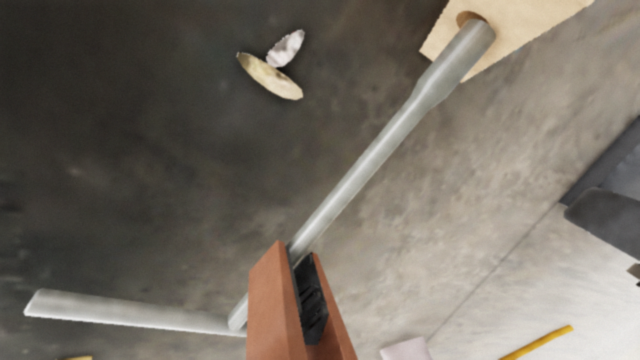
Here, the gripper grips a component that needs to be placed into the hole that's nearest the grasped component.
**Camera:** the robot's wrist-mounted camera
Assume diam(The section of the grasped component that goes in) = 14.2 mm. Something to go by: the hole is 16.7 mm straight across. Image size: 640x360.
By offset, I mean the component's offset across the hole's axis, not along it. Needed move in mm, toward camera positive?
-2 mm
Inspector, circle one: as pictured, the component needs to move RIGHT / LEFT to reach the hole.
Left
